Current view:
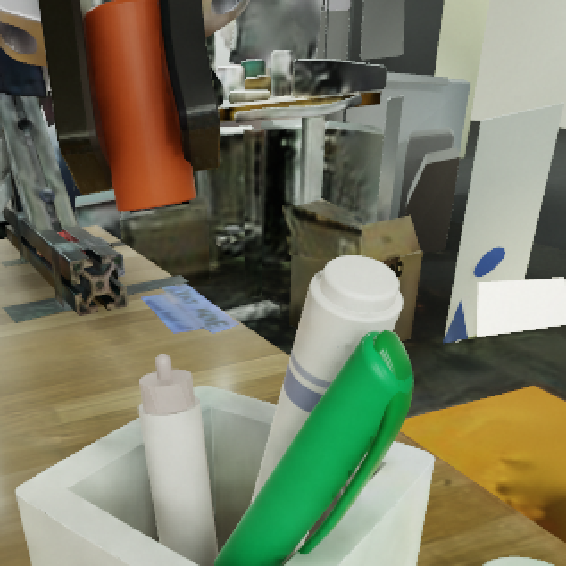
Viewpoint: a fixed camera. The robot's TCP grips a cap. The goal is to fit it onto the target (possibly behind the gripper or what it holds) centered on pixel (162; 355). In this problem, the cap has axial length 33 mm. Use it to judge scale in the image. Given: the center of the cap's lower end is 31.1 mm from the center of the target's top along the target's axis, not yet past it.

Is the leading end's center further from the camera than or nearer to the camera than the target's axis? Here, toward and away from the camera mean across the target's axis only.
further
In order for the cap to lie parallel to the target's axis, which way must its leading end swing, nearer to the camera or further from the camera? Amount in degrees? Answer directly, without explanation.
further, 7°
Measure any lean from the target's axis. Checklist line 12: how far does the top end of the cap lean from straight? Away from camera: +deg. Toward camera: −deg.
7°
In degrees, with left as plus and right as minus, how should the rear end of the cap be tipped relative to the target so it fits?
-5°
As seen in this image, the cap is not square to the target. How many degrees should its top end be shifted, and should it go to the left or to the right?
5 degrees, to the right
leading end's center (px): x=156, y=204
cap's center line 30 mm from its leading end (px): x=127, y=26
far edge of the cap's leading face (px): x=157, y=202
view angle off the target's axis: 67°
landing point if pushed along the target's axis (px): x=167, y=351
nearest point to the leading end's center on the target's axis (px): x=150, y=207
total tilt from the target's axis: 9°
